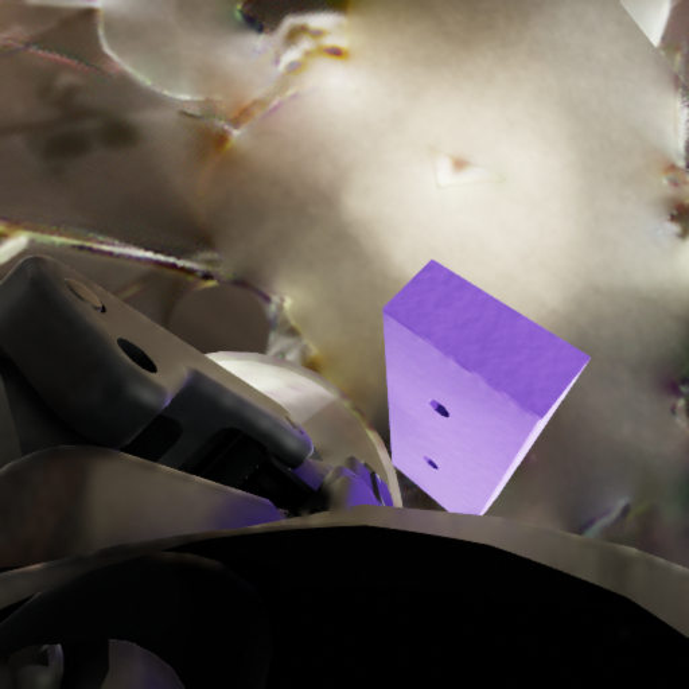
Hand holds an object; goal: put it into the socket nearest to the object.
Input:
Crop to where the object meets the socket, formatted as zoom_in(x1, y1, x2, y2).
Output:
zoom_in(340, 340, 490, 490)
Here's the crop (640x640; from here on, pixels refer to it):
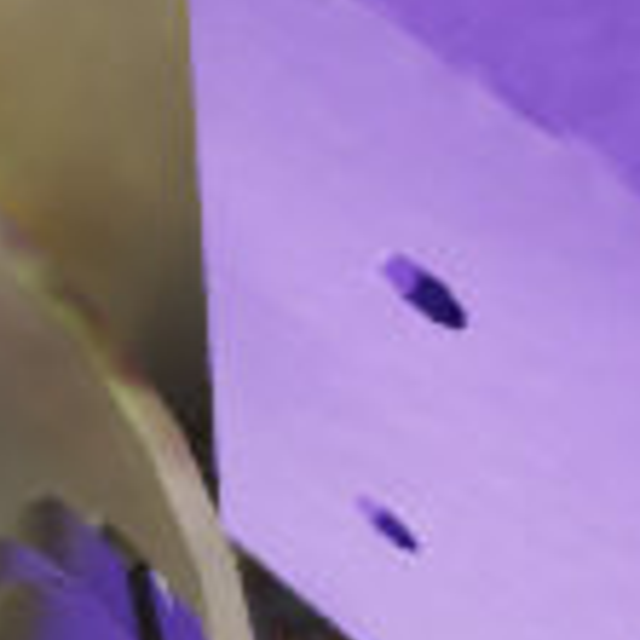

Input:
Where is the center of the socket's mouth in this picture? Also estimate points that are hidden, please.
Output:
(422, 291)

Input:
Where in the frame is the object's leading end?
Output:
(127, 541)

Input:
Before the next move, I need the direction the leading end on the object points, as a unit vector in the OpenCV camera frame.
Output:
[0.69, -0.70, 0.16]

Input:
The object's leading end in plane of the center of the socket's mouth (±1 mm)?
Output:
No

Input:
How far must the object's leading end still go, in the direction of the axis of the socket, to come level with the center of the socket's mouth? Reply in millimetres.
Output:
26.5 mm

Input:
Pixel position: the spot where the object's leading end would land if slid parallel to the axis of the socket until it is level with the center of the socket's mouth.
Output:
(376, 262)

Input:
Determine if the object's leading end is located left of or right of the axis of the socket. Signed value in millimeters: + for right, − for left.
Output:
-3.7

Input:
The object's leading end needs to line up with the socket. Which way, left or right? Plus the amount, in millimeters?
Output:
3.7 mm right

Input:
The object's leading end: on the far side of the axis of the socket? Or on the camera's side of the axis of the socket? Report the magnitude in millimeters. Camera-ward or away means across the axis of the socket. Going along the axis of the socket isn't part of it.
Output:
1.8 mm to the far side

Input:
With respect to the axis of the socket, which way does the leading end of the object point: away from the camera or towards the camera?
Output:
Towards

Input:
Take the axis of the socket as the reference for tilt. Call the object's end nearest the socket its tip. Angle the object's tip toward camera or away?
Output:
away
